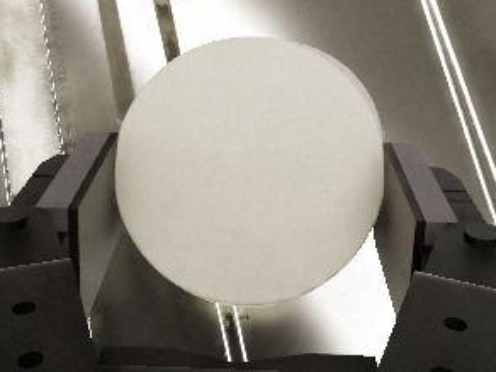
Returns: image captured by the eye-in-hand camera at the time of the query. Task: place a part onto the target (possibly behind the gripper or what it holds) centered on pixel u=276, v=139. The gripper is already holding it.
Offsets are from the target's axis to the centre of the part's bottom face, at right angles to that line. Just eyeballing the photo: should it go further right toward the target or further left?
It should go further right.
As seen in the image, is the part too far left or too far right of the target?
Too far left
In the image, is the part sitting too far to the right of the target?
No
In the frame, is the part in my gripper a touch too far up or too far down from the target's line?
down
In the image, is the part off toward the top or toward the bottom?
Bottom
